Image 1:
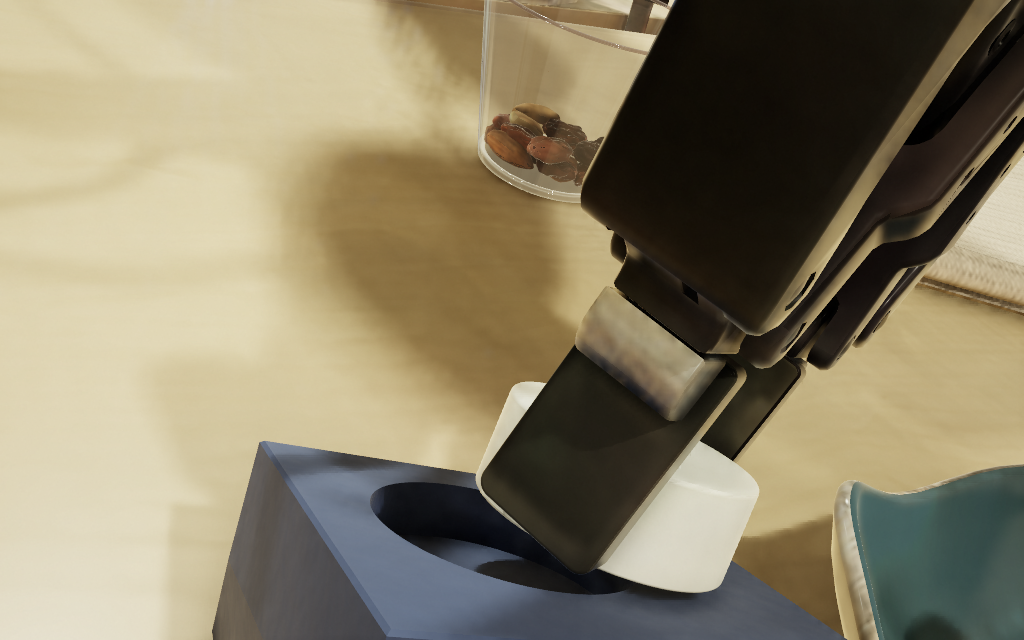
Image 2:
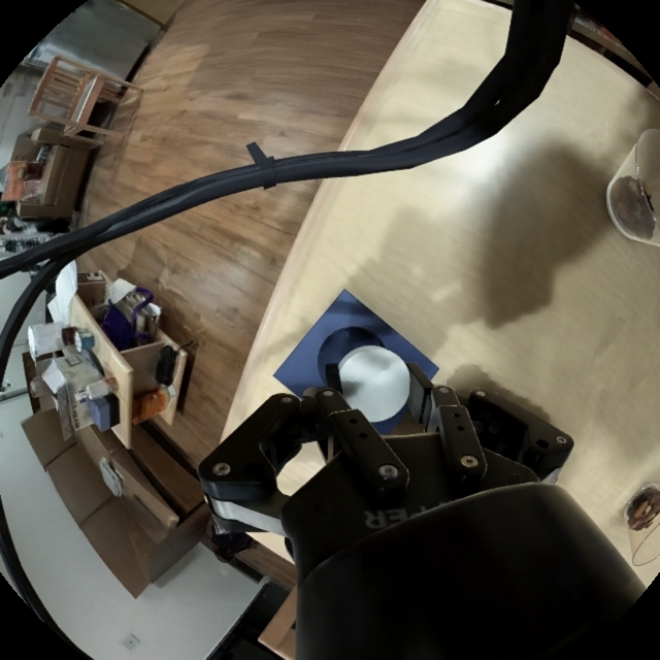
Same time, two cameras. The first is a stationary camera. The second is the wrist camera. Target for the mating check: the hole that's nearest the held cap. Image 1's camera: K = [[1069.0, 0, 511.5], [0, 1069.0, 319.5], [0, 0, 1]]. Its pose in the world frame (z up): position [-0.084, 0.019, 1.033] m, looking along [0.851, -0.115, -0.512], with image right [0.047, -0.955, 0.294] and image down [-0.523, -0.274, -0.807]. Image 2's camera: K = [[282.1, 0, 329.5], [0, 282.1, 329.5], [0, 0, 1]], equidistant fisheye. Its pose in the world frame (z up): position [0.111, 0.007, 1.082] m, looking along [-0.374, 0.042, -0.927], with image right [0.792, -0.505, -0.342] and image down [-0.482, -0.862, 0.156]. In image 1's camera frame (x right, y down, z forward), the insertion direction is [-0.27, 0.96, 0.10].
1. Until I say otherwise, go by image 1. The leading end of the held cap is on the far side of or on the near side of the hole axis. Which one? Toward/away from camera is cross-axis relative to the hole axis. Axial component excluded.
far side

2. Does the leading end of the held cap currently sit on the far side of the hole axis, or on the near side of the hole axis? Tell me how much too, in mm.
5.7 mm to the far side

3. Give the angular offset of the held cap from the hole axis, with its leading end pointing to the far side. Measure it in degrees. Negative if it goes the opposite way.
+1

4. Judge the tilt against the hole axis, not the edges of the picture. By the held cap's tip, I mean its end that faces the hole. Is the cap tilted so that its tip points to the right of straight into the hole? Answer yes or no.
no

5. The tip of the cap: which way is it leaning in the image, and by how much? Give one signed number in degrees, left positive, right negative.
6°

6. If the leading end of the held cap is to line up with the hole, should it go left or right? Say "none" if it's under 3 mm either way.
left
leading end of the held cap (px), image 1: (597,525)
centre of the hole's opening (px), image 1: (504,533)
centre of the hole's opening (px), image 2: (353,361)
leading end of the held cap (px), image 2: (369,380)
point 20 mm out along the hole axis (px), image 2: (357,363)
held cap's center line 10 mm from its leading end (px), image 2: (372,383)
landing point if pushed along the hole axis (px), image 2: (368,379)
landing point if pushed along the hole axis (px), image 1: (590,549)

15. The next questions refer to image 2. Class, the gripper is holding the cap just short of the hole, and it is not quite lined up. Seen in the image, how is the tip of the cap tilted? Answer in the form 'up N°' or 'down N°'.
up 6°

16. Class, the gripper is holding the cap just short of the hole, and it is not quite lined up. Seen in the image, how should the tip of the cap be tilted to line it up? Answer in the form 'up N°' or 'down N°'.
down 6°

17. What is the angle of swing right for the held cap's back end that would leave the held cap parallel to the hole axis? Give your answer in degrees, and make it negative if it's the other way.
0

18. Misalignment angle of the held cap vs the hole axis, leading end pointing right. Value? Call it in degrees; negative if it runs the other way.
0
